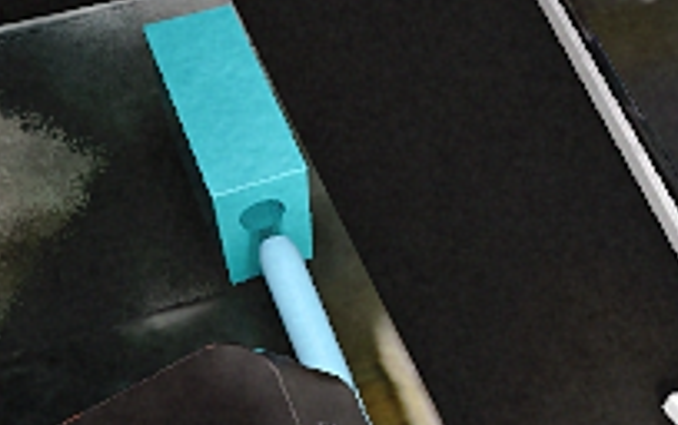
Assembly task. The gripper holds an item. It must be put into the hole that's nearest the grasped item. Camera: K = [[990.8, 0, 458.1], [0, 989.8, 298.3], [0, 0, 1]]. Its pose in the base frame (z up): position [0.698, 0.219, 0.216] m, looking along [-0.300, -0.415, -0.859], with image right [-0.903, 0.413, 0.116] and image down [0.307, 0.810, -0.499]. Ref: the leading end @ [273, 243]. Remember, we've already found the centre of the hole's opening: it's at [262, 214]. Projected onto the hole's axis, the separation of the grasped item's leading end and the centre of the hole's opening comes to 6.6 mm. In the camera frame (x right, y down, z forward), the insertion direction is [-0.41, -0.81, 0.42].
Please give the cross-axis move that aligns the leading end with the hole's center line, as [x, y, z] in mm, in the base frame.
[0.2, 0.0, 2.3]
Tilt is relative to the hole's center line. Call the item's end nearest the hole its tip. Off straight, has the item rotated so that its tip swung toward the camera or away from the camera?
Toward the camera
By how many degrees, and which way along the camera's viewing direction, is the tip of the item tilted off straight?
7° toward the camera
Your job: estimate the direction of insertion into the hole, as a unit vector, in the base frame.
[0.00, -1.00, 0.00]
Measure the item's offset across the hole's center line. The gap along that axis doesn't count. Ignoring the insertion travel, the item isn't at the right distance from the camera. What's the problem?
It's too far from the camera.
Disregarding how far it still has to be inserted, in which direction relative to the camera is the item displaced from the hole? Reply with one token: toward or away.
away
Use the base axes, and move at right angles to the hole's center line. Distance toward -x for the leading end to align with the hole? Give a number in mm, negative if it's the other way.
-0.2
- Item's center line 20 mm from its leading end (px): [306, 322]
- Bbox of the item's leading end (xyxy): [256, 234, 290, 253]
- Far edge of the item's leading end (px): [276, 250]
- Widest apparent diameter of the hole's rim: 49 px
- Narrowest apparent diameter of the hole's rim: 27 px
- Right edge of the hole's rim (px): [285, 205]
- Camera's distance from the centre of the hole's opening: 22.4 cm
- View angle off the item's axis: 65°
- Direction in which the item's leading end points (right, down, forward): [-0.40, -0.86, 0.31]
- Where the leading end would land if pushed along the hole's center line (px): [263, 220]
